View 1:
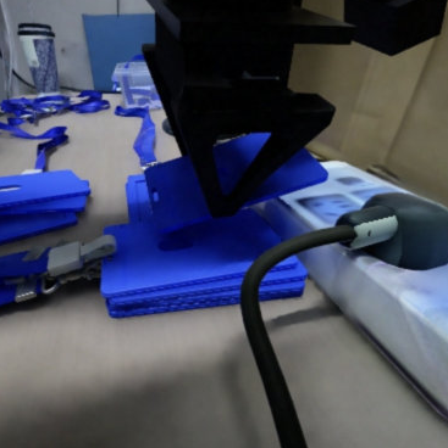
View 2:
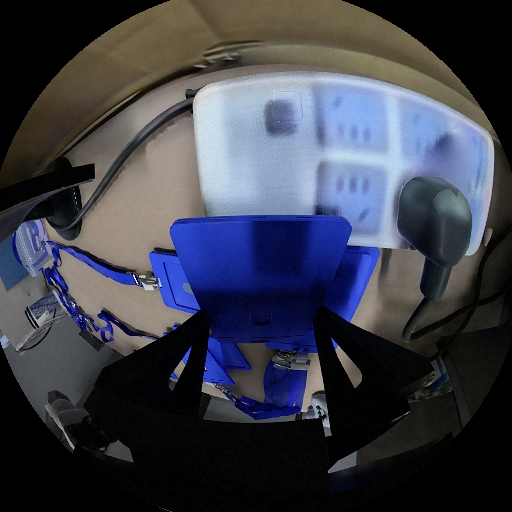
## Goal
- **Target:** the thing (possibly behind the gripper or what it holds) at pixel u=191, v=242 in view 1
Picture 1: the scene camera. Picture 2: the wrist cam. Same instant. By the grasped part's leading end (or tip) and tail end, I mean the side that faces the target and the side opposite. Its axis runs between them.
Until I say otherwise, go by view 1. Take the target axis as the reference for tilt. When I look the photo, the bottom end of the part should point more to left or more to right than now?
left
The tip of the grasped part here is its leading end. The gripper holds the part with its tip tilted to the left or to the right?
The tip is tilted to the right.
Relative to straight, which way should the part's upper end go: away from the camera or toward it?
Its upper end should go away from the camera.
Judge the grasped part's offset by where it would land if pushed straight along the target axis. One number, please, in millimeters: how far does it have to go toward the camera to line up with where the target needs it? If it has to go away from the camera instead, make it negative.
+41 mm
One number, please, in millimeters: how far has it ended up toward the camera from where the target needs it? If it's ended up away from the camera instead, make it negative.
-41 mm
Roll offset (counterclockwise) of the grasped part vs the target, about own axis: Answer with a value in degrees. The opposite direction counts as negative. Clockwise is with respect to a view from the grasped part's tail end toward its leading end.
-2
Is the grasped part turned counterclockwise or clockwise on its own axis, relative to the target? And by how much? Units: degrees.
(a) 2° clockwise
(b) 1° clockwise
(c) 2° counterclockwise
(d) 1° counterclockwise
a
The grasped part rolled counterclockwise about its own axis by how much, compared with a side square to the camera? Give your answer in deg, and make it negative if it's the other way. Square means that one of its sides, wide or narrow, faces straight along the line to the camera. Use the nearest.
12
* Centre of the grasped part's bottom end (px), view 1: (226, 176)
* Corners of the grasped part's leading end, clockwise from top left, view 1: (144, 173), (281, 128), (330, 180), (157, 236)
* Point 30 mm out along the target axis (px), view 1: (190, 198)
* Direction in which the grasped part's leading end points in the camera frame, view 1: [0.23, 0.66, 0.71]
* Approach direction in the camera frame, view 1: [0.03, 0.86, 0.51]
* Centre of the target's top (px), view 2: (310, 313)
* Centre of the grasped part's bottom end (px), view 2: (261, 301)
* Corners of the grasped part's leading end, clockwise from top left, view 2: (170, 218), (350, 215), (302, 335), (217, 338)
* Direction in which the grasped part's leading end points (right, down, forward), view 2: [-0.02, -0.68, 0.73]
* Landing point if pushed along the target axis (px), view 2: (269, 274)
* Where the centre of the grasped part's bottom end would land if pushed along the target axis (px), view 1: (224, 211)
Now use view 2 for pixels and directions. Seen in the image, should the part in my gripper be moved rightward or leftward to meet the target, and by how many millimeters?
Rightward, 33 mm
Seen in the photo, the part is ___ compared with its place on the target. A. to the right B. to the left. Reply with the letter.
B
